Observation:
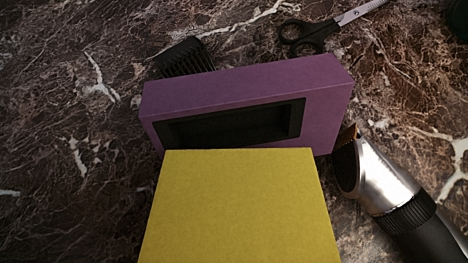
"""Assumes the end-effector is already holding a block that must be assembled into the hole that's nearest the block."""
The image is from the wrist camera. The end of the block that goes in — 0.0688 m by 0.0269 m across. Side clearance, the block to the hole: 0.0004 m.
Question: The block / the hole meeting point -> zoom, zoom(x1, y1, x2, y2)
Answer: zoom(130, 23, 370, 263)
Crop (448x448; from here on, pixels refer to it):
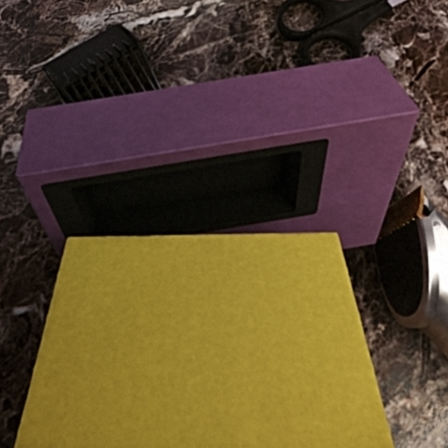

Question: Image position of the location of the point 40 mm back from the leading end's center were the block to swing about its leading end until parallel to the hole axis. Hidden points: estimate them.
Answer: (230, 415)

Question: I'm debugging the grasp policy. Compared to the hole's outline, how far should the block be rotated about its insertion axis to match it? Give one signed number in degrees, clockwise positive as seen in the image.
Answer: -3°

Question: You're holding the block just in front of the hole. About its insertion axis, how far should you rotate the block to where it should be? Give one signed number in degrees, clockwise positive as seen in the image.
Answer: -3°

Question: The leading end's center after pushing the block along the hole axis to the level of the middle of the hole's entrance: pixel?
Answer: (189, 194)

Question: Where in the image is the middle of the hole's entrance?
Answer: (191, 200)

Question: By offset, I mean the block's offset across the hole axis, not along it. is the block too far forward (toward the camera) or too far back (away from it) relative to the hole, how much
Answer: too far forward, 3.1 mm

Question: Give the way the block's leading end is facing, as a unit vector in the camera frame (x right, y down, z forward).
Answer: [0.01, -0.73, 0.68]

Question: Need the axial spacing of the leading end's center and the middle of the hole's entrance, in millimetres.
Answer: 26.7 mm

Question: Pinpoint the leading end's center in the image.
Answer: (202, 263)

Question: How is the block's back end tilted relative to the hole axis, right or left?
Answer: Left

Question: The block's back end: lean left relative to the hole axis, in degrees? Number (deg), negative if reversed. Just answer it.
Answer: 8

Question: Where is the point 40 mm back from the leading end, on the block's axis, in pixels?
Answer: (202, 417)
